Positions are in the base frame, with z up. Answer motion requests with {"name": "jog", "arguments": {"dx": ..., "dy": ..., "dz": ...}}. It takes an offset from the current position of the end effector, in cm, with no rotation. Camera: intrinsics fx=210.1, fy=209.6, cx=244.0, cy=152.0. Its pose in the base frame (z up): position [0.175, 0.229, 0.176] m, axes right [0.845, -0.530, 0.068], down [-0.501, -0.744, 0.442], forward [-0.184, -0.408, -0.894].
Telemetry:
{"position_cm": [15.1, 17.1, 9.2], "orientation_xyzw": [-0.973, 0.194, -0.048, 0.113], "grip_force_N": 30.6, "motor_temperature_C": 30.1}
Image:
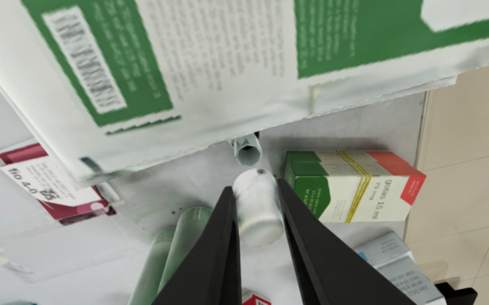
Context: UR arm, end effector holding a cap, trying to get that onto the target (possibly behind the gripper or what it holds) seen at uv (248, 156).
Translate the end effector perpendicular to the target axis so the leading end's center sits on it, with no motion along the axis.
{"name": "jog", "arguments": {"dx": 0.1, "dy": 0.2, "dz": 0.0}}
